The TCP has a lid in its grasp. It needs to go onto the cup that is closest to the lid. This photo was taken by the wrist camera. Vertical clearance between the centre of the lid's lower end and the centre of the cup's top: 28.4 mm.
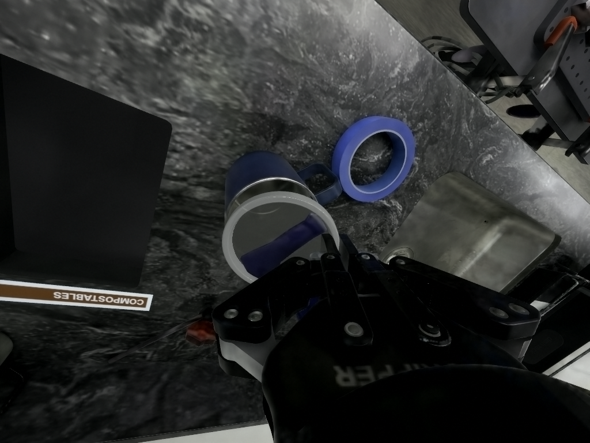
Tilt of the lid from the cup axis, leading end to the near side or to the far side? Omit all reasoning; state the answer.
Far side
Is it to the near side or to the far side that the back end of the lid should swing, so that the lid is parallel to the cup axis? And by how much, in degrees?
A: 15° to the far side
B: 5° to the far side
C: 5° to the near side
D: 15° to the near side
B
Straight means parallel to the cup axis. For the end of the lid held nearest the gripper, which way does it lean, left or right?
left
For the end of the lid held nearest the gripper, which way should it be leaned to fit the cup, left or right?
right
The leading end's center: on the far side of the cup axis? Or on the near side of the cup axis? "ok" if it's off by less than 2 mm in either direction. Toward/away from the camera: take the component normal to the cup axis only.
ok
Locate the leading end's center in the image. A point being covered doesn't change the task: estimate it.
[281, 243]
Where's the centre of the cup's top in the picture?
[275, 224]
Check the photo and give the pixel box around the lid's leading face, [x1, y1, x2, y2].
[224, 190, 337, 284]
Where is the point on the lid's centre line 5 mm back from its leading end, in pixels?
[281, 247]
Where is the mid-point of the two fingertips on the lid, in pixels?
[333, 245]
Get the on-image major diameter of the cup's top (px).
98
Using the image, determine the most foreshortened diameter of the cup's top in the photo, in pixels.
82
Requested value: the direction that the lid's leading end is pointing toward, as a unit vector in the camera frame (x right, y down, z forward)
[-0.01, -0.50, 0.87]
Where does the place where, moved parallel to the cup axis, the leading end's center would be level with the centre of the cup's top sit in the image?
[275, 225]
